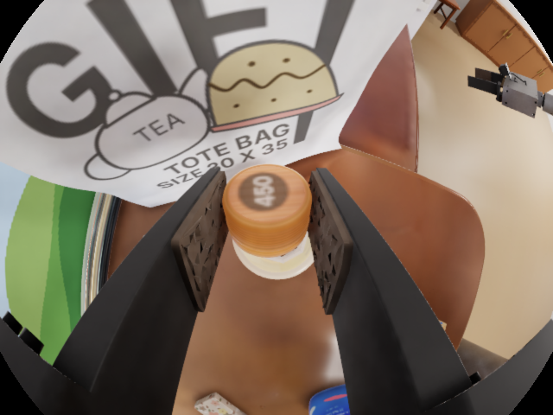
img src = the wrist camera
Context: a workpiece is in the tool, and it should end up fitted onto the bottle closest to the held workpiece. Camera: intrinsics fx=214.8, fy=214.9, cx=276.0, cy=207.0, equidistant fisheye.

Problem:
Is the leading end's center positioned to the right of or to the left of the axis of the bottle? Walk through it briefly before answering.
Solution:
Leading end at (268,222), bottle at (279,234)
Gap along the axis ≈ 10.2 mm
Pushed straight on, it lands at (268,223)
Its miss has a component of 11.1 px left
Scale that way ≈ 2.22 px/mm
Offset = 11.1 / 2.22 = 5.0 mm
Answer: left
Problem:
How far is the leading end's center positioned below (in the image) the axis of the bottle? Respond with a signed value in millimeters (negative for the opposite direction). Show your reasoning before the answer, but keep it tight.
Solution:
Leading end at (268,222), bottle at (279,234)
Gap along the axis ≈ 10.2 mm
Pushed straight on, it lands at (268,223)
Its miss has a component of 10.5 px toward the top of the picture
Scale that way ≈ 2.22 px/mm
Offset = 10.5 / 2.22 = 4.7 mm
Answer: -4.7
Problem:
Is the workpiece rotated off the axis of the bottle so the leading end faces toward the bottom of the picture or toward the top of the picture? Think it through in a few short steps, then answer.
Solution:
Leading end at (268,222)
10 mm back along its center line: (267,206)
If it were straight, that would be at (267,220)
The difference has a component of 14.5 px toward the top of the picture
At about 2.75 px/mm, that's 14.5 / 2.75 = 5.3 mm
Its rear end leans asin(5.3 / 10) = 32° that way, so its leading end points toward the bottom of the picture
Answer: down
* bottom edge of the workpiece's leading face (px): (267,258)
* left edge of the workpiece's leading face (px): (229,222)
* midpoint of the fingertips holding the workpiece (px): (268,199)
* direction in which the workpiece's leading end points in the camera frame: [0.00, 0.63, 0.78]
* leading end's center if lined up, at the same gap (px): (280,234)
